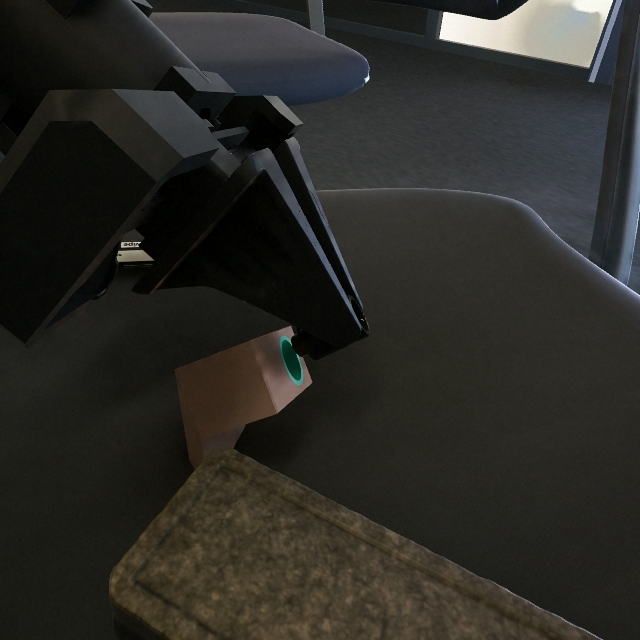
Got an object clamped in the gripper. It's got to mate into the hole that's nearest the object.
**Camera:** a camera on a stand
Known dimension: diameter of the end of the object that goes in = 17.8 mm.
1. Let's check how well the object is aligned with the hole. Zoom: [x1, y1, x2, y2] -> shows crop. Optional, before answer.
[250, 260, 400, 410]
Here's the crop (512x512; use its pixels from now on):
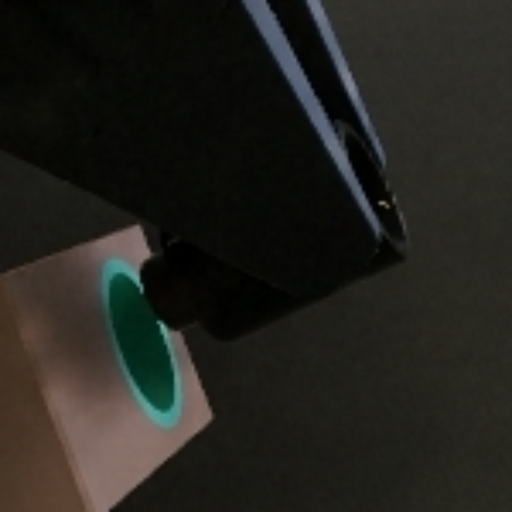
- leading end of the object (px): (158, 297)
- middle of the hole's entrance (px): (142, 342)
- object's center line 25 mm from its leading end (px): (341, 205)
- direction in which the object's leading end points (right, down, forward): [-0.86, 0.44, 0.26]
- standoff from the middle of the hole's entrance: 6.7 mm
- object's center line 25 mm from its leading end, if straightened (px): (351, 226)
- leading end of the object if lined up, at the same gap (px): (191, 324)
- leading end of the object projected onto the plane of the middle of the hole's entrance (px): (108, 316)
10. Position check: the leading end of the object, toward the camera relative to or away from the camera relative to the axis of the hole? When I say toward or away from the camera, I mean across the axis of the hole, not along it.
toward
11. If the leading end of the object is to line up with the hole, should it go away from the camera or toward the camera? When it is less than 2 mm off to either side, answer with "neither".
away
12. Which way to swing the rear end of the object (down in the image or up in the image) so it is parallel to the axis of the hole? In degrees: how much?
down, 6.1°
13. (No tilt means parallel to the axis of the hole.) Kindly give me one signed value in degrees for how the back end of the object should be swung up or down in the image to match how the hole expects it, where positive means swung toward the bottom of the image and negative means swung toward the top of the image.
+6.1°
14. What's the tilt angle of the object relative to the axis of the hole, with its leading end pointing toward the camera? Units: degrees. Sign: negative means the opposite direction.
-1.5
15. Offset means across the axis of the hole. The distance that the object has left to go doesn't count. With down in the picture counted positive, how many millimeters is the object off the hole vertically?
-4.4 mm
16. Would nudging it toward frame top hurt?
Yes
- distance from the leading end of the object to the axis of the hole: 10.1 mm
